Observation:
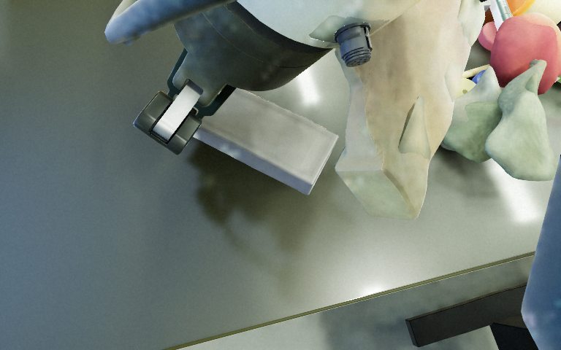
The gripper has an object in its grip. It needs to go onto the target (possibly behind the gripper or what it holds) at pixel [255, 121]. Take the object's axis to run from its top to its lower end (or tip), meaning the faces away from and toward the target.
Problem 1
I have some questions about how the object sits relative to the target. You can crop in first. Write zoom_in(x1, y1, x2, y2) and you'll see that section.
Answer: zoom_in(80, 40, 370, 330)
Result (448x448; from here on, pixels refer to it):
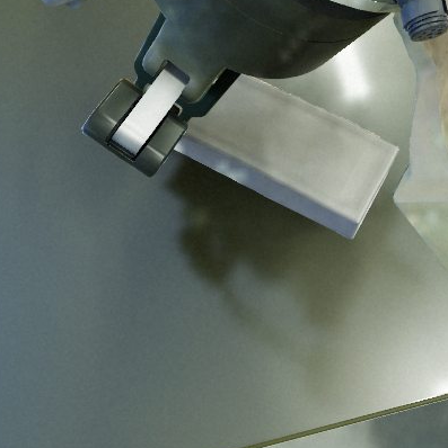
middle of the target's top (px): (270, 125)
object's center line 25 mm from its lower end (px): (264, 128)
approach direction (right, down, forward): [-0.09, 0.31, 0.95]
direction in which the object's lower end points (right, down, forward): [-0.05, 0.37, 0.93]
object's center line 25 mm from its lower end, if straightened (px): (266, 131)
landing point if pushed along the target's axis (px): (266, 160)
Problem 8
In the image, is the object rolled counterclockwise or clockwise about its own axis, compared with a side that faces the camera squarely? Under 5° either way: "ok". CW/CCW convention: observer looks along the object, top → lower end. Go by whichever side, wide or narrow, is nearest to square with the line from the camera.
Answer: clockwise
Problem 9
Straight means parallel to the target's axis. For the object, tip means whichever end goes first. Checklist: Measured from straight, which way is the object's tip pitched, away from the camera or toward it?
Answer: The tip is pitched 4° toward the camera.
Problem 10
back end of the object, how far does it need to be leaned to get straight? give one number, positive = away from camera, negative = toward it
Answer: -4°
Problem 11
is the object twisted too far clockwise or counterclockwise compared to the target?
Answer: clockwise
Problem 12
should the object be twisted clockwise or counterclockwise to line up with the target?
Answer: counterclockwise
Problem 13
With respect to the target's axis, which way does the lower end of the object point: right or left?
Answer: right
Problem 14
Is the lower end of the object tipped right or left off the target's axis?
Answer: right
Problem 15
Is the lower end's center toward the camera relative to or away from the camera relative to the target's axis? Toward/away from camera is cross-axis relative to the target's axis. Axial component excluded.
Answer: toward
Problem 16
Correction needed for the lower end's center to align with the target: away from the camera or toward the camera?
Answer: away
